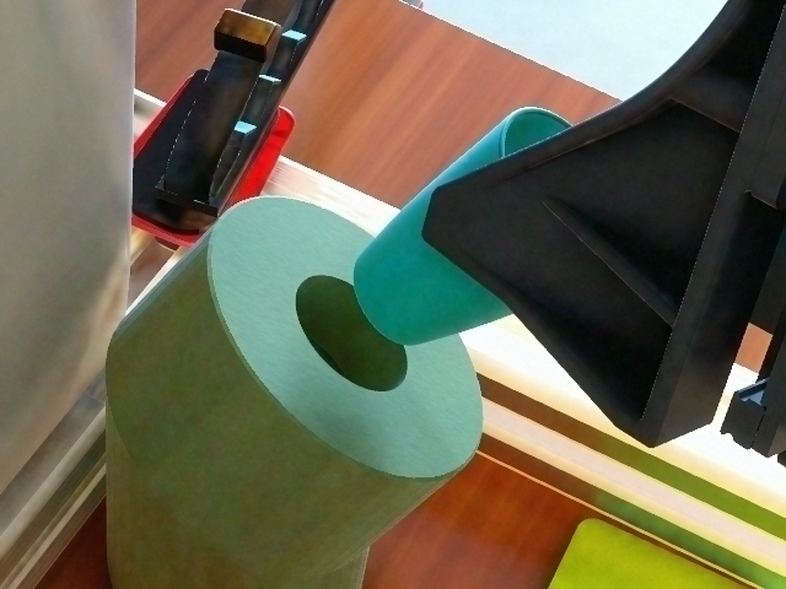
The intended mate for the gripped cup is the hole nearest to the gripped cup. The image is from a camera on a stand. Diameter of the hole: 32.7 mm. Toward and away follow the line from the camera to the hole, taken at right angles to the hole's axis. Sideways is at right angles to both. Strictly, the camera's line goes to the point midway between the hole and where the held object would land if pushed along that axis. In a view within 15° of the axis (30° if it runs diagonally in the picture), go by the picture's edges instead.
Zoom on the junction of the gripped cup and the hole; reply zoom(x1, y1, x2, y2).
zoom(270, 220, 490, 440)
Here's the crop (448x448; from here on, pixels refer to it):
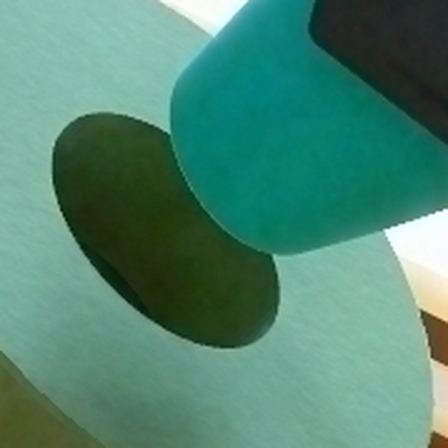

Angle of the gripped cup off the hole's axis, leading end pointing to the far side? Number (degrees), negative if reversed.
6

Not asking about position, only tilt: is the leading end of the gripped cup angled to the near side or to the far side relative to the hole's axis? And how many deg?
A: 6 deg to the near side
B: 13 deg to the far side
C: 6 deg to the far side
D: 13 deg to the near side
C
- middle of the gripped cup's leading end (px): (246, 158)
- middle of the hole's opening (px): (167, 228)
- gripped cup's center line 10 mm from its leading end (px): (308, 120)
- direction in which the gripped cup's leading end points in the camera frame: [-0.68, 0.42, 0.60]
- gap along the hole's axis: 0.0137 m
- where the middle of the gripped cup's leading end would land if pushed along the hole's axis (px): (170, 228)
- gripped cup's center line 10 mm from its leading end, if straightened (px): (303, 105)
